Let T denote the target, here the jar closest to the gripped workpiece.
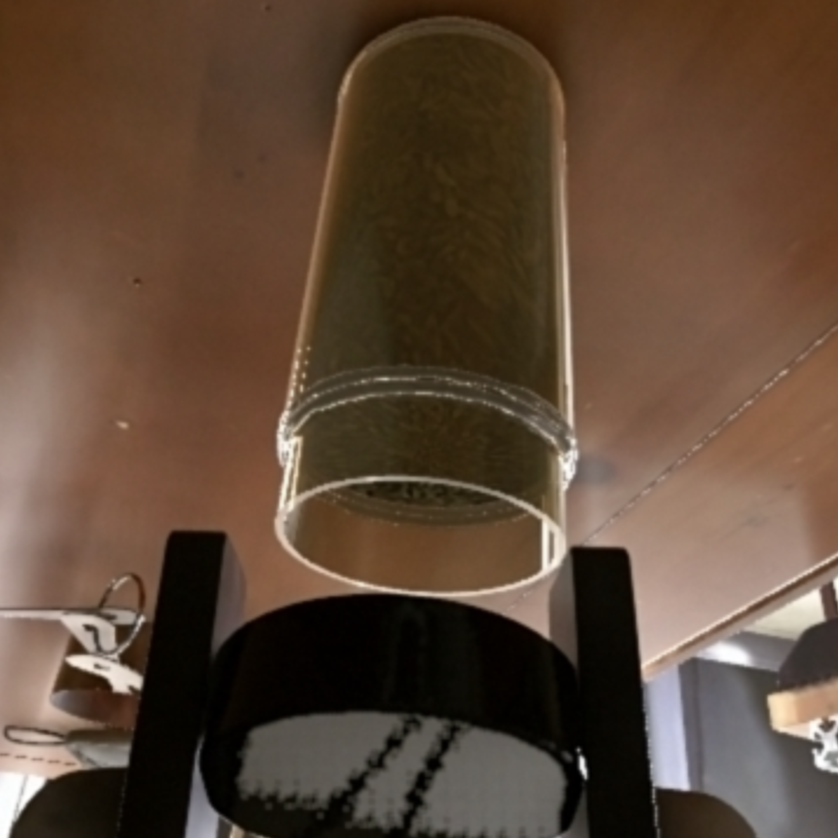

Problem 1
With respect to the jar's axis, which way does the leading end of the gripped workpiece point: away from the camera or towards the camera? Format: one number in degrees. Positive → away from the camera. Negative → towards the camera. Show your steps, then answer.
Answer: If it were straight, the gripped workpiece would be seen about 75° from end-on
It's seen about 64° from end-on
Its rear end leans 75 - 64 = 11° towards the camera, so its leading end points away from the camera
=> 11
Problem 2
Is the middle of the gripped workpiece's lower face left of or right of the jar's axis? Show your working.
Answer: Leading end at (395, 690), jar at (419, 542)
Gap along the axis ≈ 19.8 mm
Pushed straight on, it lands at (408, 536)
Its miss has a component of 11.6 px left
Scale that way ≈ 7.39 px/mm
Offset = 11.6 / 7.39 = 1.6 mm
=> left
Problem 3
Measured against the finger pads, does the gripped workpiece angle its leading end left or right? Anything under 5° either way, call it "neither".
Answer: neither
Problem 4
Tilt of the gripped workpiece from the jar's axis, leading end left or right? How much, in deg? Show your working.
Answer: Leading end at (395, 690)
10 mm back along its center line: (390, 775)
If it were straight, that would be at (388, 780)
The difference has a component of 2.0 px right
At about 8.7 px/mm, that's 2.0 / 8.7 = 0.2 mm
Its rear end leans asin(0.2 / 10) = 1° that way, so its leading end points left
=> 1° left
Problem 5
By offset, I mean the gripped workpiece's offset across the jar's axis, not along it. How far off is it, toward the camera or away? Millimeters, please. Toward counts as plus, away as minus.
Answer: +1.8 mm
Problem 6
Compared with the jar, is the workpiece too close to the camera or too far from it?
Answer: Too close
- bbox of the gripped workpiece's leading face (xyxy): [212, 591, 581, 767]
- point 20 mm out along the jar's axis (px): (407, 697)
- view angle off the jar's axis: 67°
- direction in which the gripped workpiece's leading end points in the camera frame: [0.05, -0.66, 0.75]
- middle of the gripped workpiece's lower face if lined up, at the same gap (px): (408, 695)
